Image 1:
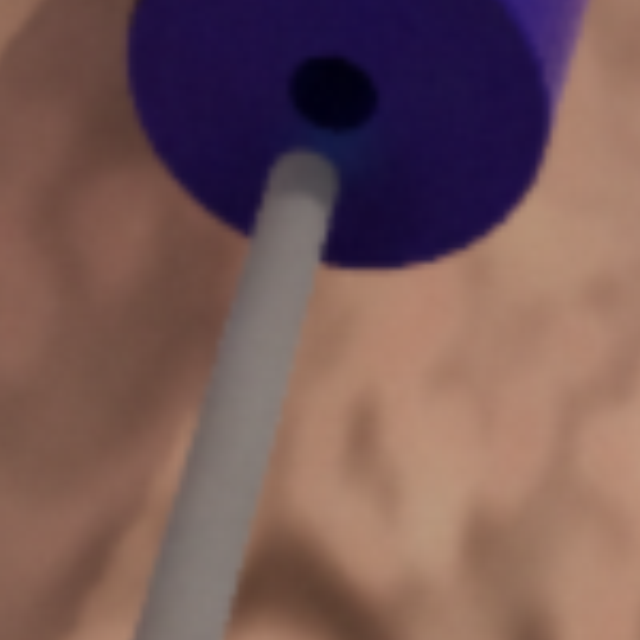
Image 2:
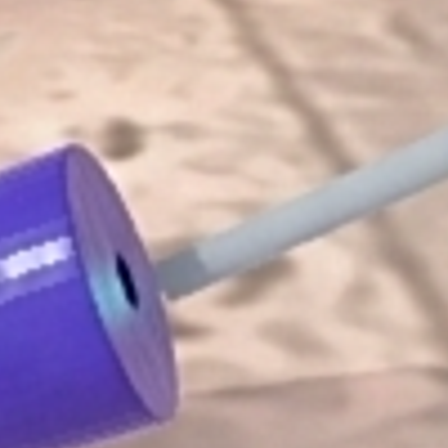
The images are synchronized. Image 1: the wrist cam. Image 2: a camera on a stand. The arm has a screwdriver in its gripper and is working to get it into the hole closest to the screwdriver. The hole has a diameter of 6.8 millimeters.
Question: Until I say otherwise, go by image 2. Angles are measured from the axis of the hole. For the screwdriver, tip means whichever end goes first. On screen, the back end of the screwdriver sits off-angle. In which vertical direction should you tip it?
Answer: Down

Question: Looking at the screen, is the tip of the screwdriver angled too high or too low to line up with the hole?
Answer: Too low

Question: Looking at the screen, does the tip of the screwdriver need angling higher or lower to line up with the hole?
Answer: Higher

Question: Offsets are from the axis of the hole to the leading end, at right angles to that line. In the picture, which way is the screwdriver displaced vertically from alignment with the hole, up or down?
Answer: Down

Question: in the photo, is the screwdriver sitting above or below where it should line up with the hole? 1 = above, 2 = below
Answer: 2

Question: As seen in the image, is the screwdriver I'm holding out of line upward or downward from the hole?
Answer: downward

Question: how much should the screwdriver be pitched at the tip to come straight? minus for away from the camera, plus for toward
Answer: +5°

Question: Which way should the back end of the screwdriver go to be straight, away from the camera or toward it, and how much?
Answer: Away from the camera, 5 degrees.

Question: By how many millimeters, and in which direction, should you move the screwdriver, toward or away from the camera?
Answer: 6 mm toward the camera

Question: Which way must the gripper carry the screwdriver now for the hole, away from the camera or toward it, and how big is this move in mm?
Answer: Toward the camera, 6 mm.
